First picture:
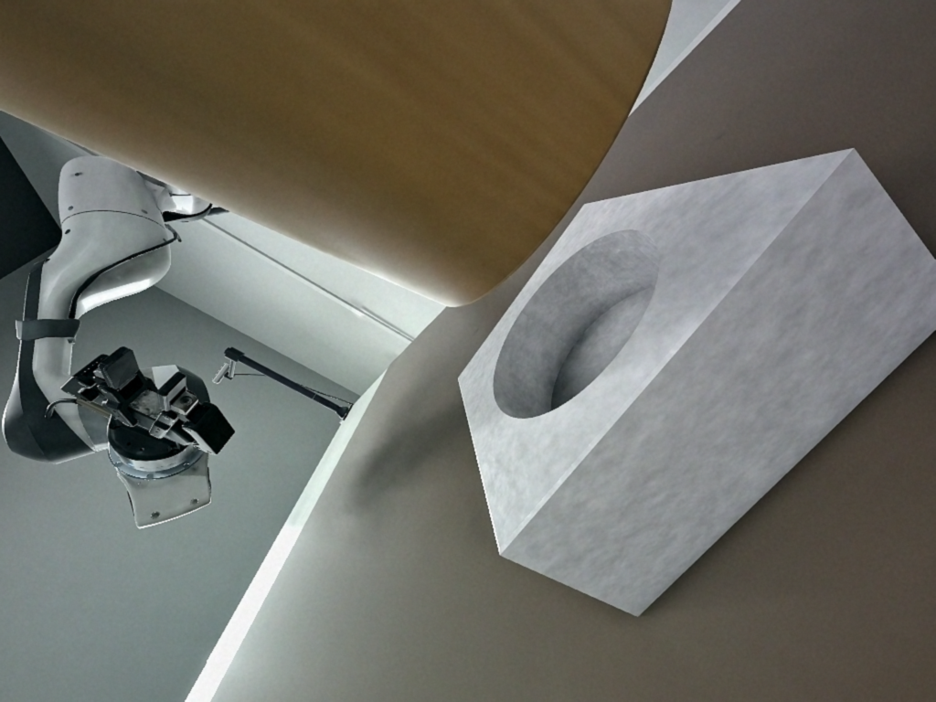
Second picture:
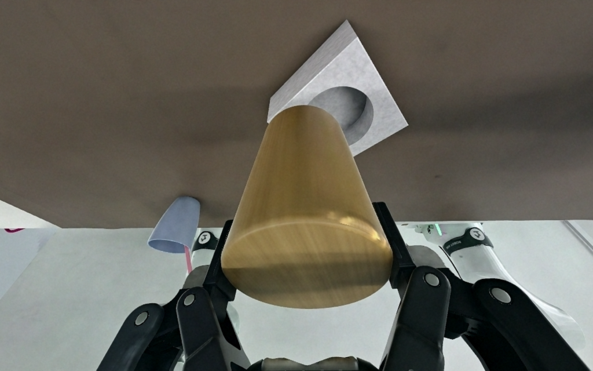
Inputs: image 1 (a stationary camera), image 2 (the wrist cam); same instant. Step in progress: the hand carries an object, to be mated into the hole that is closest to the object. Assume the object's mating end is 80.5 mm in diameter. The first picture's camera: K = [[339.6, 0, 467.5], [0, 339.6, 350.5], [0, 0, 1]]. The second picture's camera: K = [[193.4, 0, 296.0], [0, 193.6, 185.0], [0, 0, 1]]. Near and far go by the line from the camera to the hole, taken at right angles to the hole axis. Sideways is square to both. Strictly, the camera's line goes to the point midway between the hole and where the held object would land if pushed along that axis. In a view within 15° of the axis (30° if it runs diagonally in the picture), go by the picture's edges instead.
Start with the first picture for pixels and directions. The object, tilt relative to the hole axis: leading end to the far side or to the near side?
far side
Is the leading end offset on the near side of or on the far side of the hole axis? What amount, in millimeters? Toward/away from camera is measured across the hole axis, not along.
31.9 mm to the near side
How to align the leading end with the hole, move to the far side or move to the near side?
far side
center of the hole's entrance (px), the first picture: (558, 321)
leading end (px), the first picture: (512, 157)
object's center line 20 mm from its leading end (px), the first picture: (440, 106)
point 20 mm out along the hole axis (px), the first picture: (520, 293)
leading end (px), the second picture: (303, 146)
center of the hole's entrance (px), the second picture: (336, 122)
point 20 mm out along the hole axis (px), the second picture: (339, 132)
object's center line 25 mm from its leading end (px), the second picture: (303, 159)
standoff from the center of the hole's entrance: 53.7 mm
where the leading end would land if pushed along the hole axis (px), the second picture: (302, 115)
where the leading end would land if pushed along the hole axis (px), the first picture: (656, 282)
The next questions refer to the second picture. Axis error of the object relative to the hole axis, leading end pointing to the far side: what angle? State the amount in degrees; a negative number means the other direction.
14
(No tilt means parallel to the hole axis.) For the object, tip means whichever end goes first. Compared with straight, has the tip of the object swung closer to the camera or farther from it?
farther
